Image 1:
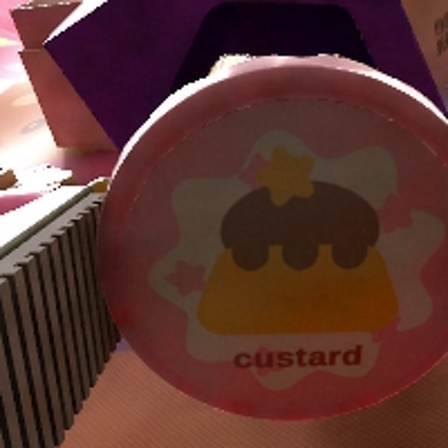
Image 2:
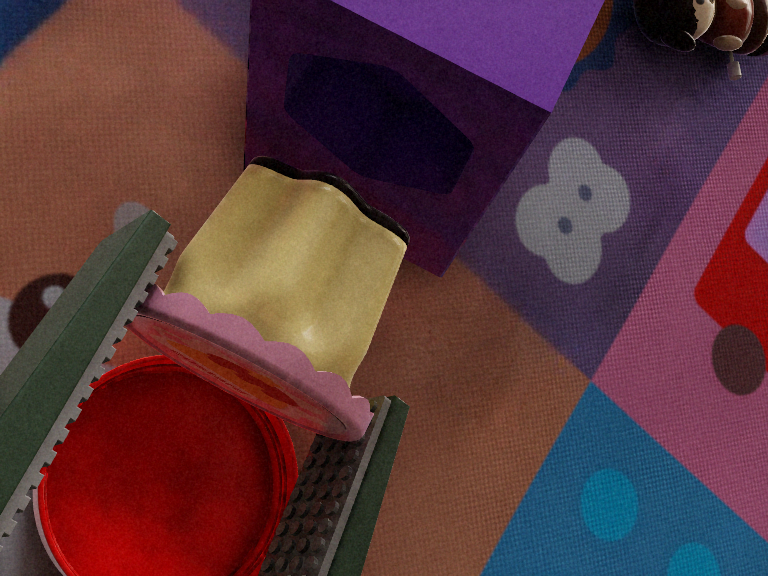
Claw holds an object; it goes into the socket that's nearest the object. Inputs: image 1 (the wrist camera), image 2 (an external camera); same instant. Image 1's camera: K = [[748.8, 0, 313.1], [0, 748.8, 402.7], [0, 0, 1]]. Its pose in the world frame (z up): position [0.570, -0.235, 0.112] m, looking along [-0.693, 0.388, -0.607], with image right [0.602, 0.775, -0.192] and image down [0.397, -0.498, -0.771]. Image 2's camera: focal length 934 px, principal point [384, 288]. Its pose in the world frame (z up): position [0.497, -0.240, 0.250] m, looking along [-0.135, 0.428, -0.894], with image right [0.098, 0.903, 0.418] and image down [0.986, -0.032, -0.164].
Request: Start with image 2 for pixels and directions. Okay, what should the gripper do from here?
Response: Tilt the object's tail end 4 degrees toward the viewer, pivoting on its leading end. Then guide it straight in.
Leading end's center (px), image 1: [282, 157]
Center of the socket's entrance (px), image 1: [279, 122]
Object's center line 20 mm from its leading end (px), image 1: [289, 206]
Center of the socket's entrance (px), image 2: [374, 127]
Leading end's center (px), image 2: [330, 208]
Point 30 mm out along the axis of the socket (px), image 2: [315, 233]
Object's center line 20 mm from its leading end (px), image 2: [288, 285]
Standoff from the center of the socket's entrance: 23.3 mm
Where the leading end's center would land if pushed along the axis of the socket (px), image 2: [376, 127]
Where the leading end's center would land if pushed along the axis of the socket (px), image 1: [279, 119]
